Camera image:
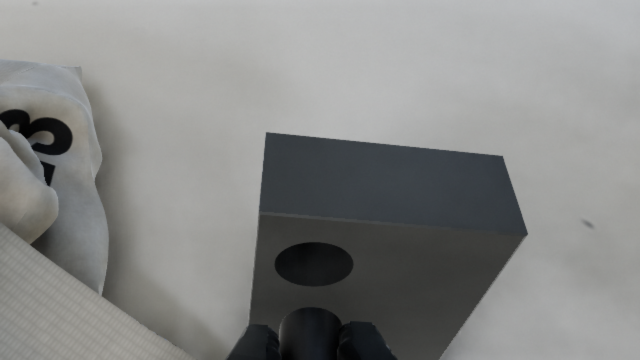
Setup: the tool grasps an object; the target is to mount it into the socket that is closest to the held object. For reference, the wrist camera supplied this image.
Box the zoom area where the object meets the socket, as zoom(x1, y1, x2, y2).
zoom(250, 190, 420, 360)
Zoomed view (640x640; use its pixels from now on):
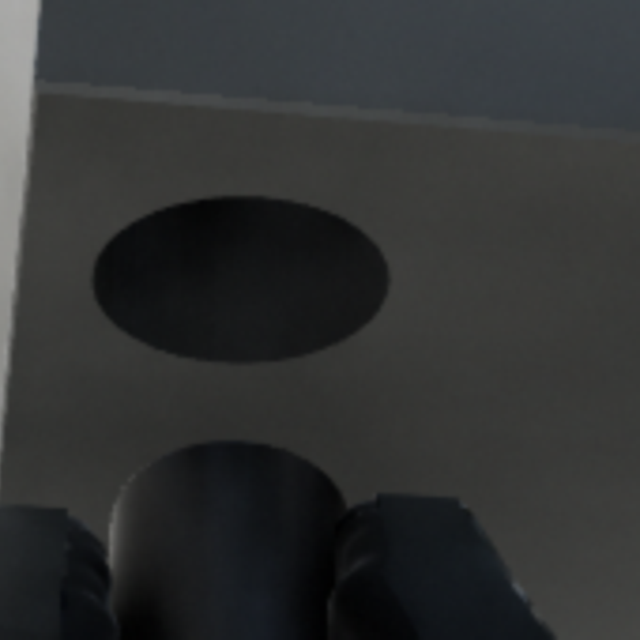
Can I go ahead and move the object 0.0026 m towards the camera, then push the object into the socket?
Not yet. Swing the object's tail end 15.2° away from the camera, pivoting on its leading end. Then make that move, and push it straight in.
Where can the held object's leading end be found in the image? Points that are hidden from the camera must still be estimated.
[231, 523]
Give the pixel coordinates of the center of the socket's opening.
[241, 284]
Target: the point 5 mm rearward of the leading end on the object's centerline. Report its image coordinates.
[230, 588]
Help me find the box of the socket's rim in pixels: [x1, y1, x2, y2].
[91, 196, 388, 363]
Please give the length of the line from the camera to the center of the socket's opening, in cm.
13.6 cm
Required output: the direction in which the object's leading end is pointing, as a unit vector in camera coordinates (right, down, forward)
[0.00, -0.53, 0.85]
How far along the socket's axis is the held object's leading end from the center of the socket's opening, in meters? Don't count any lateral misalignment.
0.0155 m
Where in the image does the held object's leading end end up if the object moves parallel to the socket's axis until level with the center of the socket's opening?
[231, 306]
